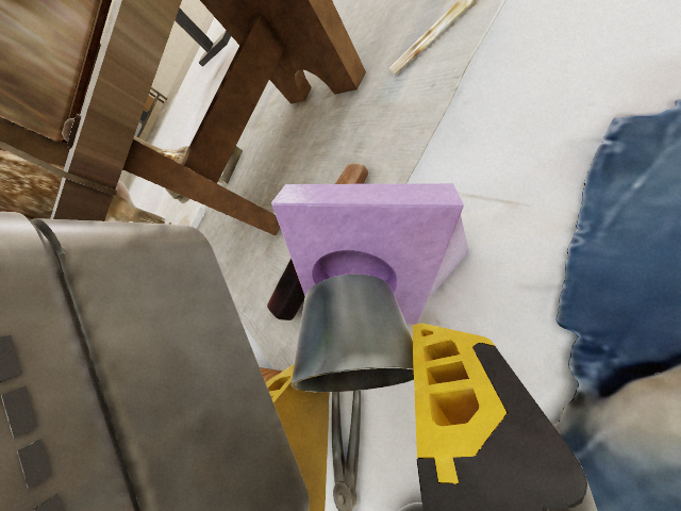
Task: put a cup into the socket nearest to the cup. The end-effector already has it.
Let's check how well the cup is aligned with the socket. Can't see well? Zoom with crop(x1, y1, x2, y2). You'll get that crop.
crop(210, 160, 500, 450)
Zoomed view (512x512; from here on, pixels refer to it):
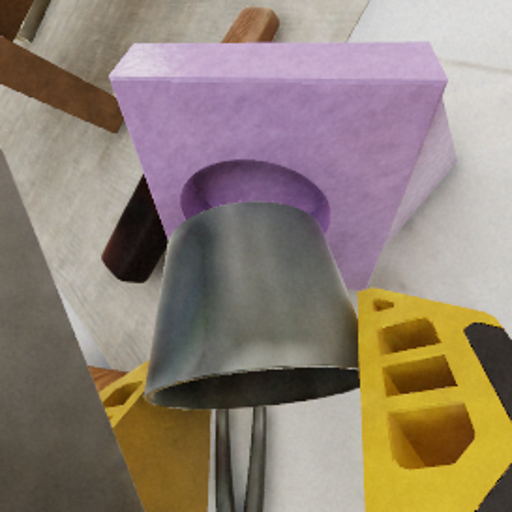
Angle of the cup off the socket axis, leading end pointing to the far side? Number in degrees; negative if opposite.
-4
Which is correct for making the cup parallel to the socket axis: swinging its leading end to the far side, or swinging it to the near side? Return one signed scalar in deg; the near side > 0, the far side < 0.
-4
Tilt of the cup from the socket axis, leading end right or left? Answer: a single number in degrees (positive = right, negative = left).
-14
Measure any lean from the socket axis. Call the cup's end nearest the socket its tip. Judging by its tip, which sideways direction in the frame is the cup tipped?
Left
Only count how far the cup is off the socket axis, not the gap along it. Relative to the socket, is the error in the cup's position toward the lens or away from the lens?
Toward the lens
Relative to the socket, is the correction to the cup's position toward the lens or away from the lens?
Away from the lens
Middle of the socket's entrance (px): [253, 214]
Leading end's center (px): [245, 241]
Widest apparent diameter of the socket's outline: 152 px
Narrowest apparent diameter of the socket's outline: 93 px
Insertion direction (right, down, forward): [0.17, -0.70, 0.69]
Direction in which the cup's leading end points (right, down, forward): [-0.07, -0.76, 0.64]
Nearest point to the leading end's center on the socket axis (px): [247, 253]
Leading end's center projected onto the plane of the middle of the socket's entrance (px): [251, 202]
